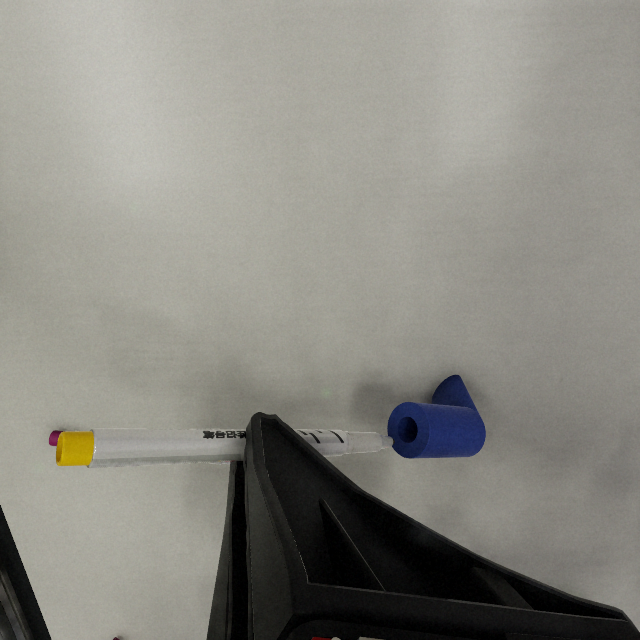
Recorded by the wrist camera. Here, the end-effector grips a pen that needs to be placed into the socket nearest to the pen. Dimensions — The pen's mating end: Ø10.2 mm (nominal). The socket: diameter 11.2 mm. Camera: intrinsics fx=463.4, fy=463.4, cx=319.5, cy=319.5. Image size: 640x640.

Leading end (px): (393, 441)
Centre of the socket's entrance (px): (407, 429)
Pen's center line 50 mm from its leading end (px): (302, 443)
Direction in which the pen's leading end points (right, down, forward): [0.78, 0.15, 0.61]
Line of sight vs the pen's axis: 42°
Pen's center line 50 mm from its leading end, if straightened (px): (303, 440)
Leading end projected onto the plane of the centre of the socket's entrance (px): (397, 441)
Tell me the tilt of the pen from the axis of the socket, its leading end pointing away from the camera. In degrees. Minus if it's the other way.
0
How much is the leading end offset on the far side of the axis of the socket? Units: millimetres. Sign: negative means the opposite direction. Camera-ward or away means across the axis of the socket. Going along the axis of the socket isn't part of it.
6.0
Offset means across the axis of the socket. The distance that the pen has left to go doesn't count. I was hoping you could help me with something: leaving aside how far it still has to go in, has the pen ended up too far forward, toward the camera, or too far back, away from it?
back
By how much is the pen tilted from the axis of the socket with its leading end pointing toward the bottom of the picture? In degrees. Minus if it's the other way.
-1
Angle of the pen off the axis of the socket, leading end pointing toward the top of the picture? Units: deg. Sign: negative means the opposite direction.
1
